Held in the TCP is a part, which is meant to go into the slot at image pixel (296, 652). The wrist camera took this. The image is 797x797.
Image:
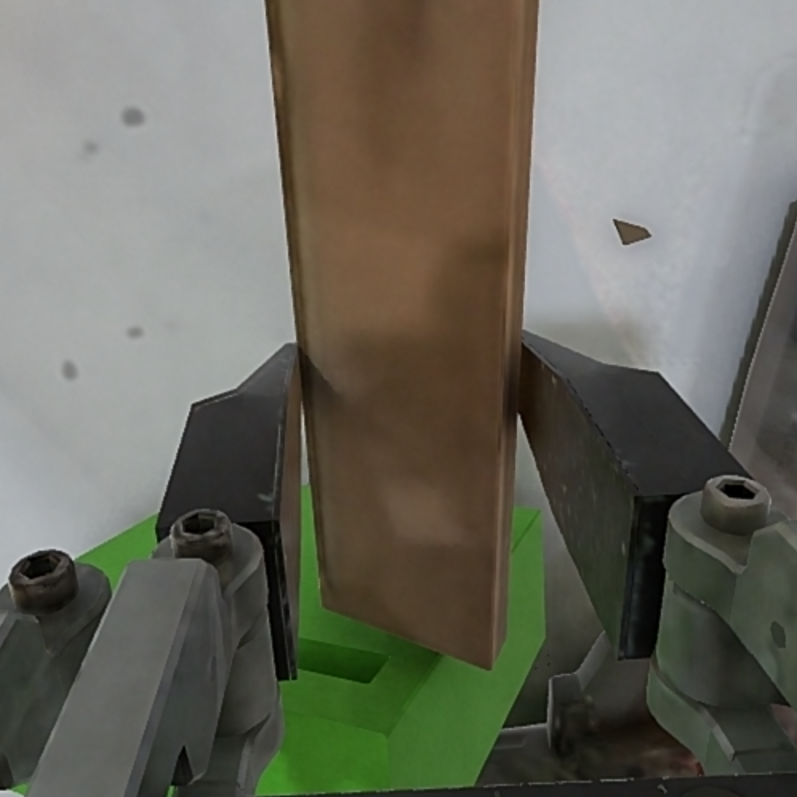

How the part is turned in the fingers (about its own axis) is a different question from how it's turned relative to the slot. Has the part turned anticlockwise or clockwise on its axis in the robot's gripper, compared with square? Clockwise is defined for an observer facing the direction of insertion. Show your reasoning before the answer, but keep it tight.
Across its leading end, its midline runs from [331, 597] to [499, 655]
Square in the fingers, that would run from [321, 630] to [502, 620]
So it's rolled about 29° clockwise
Final answer: clockwise
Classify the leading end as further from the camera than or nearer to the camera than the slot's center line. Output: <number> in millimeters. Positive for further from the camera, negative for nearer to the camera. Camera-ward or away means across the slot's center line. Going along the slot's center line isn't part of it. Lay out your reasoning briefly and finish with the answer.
Leading end at [411, 625], slot at [296, 652]
Gap along the axis ≈ 5.0 mm
Pushed straight in, it lands at [413, 649]
Its miss has a component of 6.2 px nearer to the camera
Scale that way ≈ 2.79 px/mm
Offset = 6.2 / 2.79 = 2.2 mm
Final answer: -2.2
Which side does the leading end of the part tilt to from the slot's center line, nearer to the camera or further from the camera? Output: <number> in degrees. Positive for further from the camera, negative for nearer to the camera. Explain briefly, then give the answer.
If it were straight, the part would be seen about 61° from end-on
It's seen about 44° from end-on
Its tail end leans 61 - 44 = 17° nearer to the camera, so its leading end points further from the camera
Final answer: 17
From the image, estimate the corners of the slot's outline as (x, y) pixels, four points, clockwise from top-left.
[207, 648], [235, 624], [391, 655], [368, 684]
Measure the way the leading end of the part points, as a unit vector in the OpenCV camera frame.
[0.06, 0.88, 0.48]
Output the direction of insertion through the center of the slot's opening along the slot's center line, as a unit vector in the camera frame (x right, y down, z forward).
[0.08, 0.98, 0.19]
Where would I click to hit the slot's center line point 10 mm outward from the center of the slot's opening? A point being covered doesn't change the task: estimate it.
[292, 603]
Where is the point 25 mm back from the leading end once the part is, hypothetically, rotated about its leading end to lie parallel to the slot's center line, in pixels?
[403, 498]
